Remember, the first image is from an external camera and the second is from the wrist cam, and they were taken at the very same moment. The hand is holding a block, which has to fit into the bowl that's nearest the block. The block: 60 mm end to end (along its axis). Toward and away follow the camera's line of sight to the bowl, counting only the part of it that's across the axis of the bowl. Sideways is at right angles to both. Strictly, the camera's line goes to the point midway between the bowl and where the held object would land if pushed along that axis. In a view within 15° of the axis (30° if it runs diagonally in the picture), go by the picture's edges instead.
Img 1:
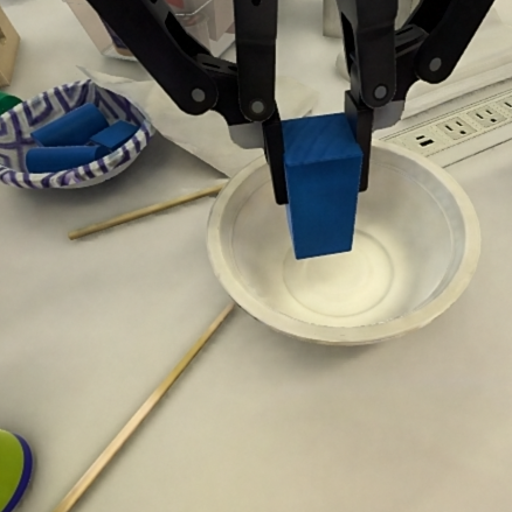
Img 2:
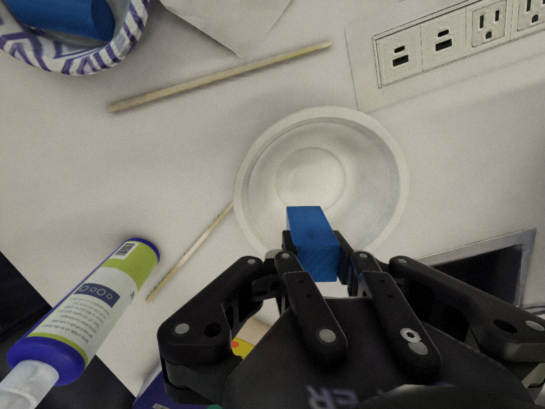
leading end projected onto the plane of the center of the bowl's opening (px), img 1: [318, 242]
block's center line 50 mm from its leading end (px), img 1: [317, 157]
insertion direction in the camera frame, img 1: [0.04, 0.56, 0.83]
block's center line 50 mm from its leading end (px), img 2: [313, 254]
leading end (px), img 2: [302, 220]

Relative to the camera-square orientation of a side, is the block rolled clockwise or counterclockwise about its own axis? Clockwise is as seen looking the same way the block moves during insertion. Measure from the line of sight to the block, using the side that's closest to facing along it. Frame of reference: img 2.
clockwise
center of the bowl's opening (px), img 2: [320, 200]
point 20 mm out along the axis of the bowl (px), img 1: [342, 191]
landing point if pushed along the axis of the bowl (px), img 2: [301, 217]
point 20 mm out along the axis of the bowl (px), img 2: [325, 210]
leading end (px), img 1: [318, 234]
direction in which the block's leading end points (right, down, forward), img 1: [0.03, 0.56, 0.83]

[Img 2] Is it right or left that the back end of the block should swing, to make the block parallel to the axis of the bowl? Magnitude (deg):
0°
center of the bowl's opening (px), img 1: [340, 217]
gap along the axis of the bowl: 7 mm

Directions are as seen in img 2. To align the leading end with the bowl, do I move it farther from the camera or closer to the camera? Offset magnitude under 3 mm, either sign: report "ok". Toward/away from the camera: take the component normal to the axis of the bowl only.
closer

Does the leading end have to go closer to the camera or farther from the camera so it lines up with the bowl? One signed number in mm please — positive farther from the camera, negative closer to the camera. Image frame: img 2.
-9
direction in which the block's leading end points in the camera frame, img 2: [-0.02, -0.40, 0.92]

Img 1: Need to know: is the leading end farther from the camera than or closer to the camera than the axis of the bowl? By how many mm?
closer, 19 mm

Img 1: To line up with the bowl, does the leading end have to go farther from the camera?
yes
